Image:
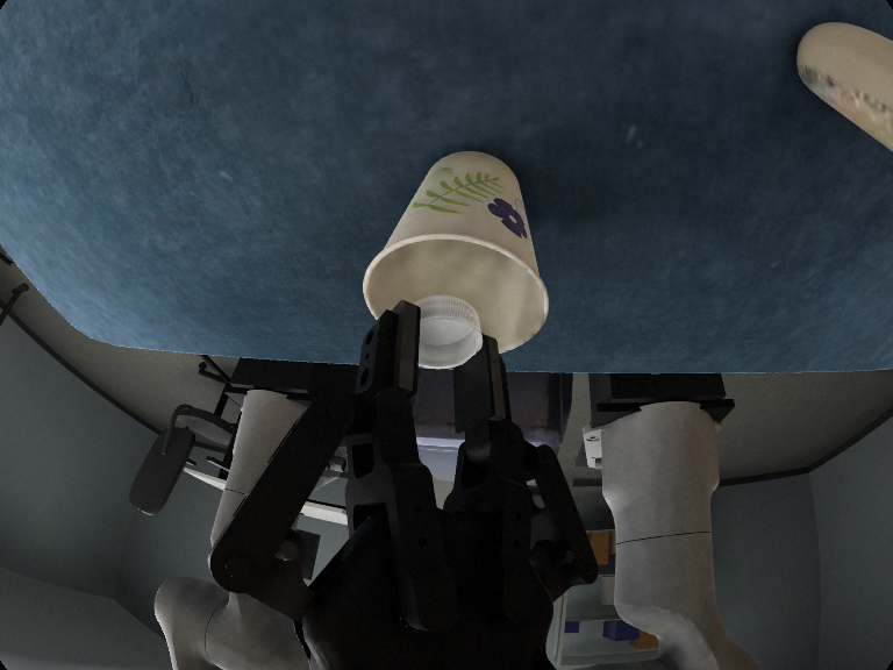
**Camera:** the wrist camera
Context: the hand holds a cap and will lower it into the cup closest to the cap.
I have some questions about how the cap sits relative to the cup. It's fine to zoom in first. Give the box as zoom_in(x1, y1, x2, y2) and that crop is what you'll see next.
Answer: zoom_in(300, 120, 660, 480)
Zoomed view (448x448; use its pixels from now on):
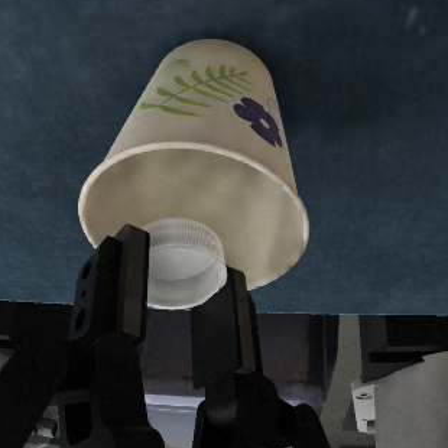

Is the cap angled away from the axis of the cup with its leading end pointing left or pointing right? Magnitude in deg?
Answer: Left, 10°

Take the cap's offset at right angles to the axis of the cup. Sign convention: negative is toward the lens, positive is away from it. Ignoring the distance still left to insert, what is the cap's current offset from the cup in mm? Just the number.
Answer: 5.9

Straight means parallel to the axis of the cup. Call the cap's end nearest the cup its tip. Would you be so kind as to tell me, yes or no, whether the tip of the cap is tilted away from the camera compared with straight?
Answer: Yes

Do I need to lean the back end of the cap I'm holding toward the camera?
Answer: No.
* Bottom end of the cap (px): [173, 248]
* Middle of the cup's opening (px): [191, 232]
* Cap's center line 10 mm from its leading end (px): [174, 272]
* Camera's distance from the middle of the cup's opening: 15.3 cm
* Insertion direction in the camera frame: [0.13, -0.81, 0.58]
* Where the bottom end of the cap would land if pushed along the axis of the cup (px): [174, 241]
